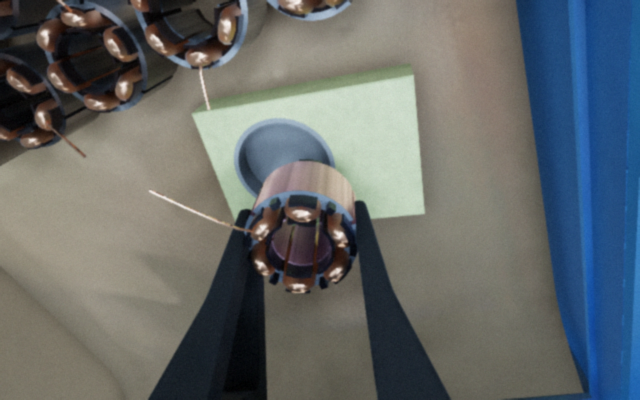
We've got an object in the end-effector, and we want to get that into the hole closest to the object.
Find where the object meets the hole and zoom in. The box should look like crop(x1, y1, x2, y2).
crop(200, 50, 460, 310)
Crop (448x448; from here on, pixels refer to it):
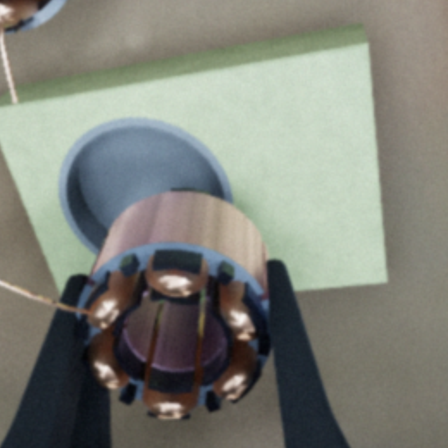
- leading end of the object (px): (186,259)
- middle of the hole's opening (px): (144,202)
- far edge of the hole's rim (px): (124,263)
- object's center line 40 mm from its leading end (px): (168,370)
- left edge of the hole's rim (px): (67,173)
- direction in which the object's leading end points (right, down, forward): [0.05, -0.48, 0.88]
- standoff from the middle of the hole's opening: 15 mm
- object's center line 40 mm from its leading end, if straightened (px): (149,383)
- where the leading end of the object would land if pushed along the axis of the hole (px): (196,226)
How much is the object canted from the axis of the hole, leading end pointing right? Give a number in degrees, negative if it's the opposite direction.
-3
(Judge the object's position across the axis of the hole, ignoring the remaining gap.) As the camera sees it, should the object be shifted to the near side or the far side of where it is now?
the near side
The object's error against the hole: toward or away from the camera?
Away
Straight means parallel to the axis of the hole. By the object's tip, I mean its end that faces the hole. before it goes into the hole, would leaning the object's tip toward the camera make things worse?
no
